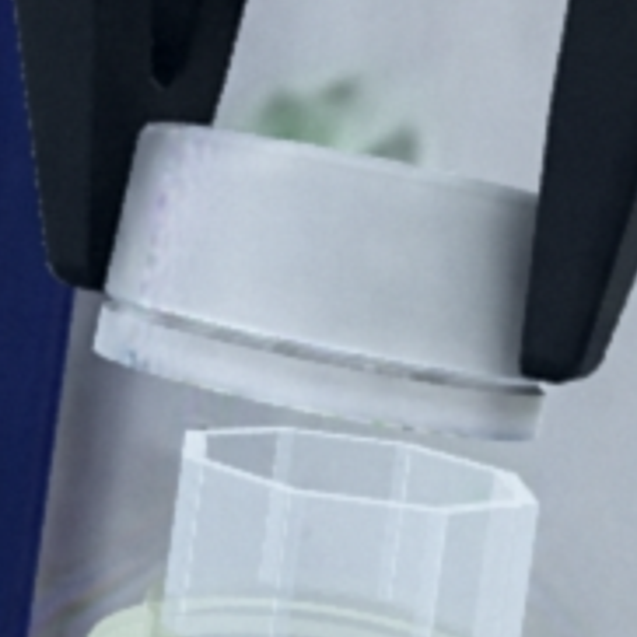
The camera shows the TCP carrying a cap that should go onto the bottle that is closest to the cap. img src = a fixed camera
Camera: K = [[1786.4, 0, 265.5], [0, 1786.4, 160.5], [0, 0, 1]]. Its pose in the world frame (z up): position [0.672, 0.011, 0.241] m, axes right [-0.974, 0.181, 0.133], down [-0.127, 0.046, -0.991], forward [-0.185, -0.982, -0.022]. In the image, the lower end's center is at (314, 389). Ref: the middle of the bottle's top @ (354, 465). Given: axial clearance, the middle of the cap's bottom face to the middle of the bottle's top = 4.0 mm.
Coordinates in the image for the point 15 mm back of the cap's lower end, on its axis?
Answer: (356, 175)
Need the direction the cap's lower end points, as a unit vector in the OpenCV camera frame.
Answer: [-0.19, 0.98, -0.03]
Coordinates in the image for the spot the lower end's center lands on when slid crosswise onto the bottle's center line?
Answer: (362, 405)
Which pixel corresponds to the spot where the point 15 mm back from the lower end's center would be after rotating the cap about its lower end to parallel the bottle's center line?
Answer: (343, 173)
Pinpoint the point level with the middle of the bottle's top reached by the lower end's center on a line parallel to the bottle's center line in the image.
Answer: (306, 447)
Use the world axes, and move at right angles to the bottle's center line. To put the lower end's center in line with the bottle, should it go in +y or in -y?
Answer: +y
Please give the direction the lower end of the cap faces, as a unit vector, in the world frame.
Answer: [0.07, 0.04, -1.00]
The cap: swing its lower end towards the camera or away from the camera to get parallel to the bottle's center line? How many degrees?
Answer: away, 3°
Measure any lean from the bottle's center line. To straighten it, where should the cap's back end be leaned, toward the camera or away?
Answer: It should be leaned toward the camera.
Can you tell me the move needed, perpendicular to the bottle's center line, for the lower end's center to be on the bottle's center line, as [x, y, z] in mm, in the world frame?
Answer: [-2.2, 4.8, 0.0]
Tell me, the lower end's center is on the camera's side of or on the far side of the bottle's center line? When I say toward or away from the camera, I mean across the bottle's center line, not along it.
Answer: far side
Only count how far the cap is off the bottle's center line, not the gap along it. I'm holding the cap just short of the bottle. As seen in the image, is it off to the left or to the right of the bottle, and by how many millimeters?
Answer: To the left, 3.3 mm
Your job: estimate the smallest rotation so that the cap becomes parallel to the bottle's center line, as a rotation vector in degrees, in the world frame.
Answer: [-2, 4, 0]
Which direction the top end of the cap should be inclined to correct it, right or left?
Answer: It should be inclined to the left.
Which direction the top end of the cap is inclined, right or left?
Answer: It is inclined to the right.
